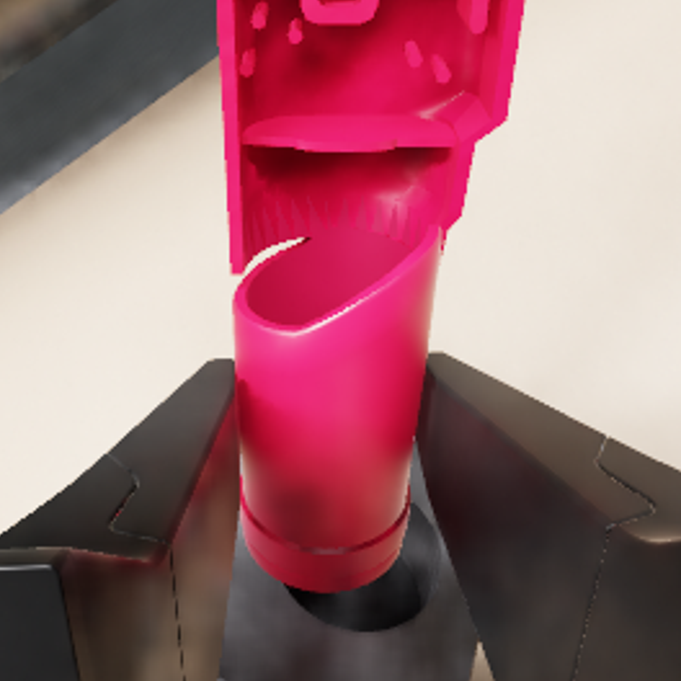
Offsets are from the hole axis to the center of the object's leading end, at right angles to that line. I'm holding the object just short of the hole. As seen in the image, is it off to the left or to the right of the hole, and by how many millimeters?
To the left, 6.4 mm
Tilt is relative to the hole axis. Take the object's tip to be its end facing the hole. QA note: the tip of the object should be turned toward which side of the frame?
Left
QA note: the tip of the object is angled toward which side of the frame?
Right
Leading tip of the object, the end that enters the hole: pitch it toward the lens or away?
Away
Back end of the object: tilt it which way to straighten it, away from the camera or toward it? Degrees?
Toward the camera, 11°
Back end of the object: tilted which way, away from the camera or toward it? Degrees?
Away from the camera, 11°
